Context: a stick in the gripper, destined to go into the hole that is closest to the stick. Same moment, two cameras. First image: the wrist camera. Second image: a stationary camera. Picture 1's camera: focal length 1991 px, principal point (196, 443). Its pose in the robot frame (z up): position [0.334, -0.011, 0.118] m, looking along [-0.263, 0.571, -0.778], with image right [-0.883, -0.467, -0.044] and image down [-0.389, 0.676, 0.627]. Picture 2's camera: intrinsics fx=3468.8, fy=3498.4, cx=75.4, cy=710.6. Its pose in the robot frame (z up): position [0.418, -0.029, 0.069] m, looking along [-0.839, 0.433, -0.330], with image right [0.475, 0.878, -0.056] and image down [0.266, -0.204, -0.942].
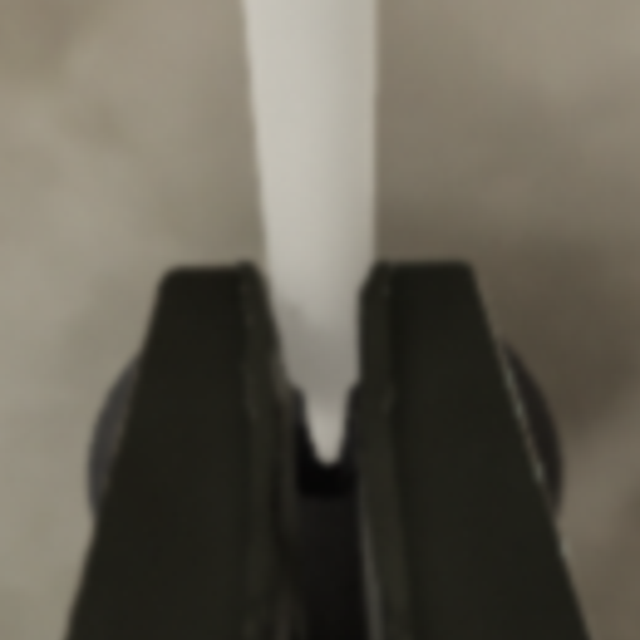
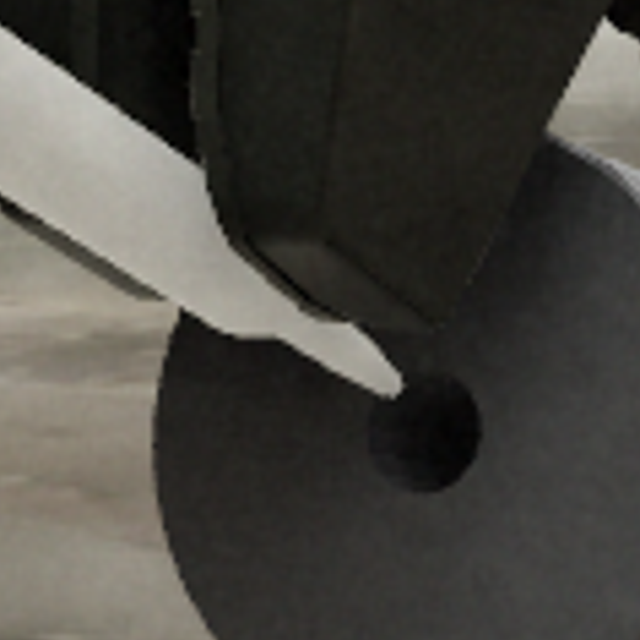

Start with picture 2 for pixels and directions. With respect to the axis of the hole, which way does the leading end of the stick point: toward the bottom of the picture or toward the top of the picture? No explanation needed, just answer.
Down
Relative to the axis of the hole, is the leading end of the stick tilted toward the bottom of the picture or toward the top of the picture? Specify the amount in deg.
9° down
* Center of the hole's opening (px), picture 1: (323, 458)
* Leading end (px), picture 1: (328, 457)
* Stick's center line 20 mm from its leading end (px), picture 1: (321, 292)
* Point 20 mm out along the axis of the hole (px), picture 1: (319, 241)
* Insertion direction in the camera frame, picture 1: [0.06, 0.53, 0.84]
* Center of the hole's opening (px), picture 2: (423, 431)
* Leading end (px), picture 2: (394, 385)
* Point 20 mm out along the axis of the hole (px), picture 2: (204, 387)
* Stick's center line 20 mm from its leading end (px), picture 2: (185, 246)
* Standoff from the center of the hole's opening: 2.8 mm
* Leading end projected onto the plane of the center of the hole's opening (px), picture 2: (422, 392)
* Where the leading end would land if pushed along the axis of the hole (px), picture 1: (328, 483)
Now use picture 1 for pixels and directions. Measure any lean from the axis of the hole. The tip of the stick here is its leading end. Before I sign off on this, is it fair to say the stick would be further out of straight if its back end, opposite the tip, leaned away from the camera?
No
